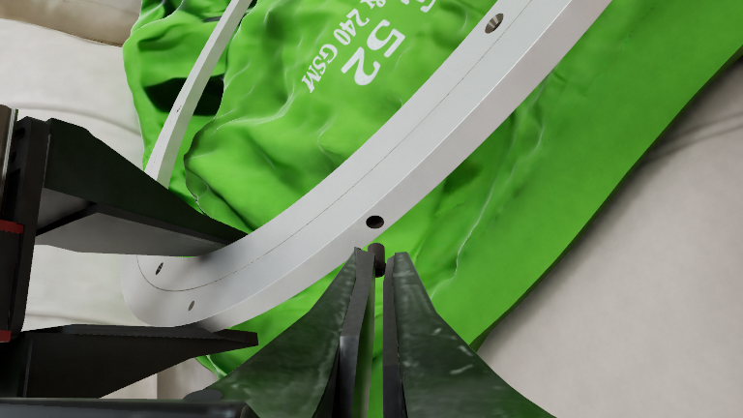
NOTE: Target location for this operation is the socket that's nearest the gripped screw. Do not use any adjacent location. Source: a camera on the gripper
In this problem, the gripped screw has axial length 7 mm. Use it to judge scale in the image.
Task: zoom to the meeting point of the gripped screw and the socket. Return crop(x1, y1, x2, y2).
crop(340, 180, 440, 280)
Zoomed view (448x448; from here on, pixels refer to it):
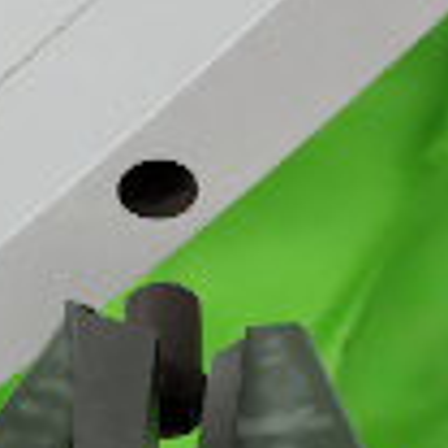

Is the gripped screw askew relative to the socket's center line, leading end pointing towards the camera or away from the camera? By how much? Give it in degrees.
Towards, 2.8°

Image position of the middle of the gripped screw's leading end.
(162, 309)

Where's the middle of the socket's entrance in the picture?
(158, 189)

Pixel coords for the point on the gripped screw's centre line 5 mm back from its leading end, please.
(163, 382)

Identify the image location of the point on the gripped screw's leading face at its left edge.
(121, 310)

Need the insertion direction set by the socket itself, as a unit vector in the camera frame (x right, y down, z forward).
[-0.02, -0.67, 0.75]

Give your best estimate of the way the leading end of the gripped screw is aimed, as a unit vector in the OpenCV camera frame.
[-0.01, -0.70, 0.71]

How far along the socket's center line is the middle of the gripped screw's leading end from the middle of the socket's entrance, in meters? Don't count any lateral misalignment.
0.0085 m
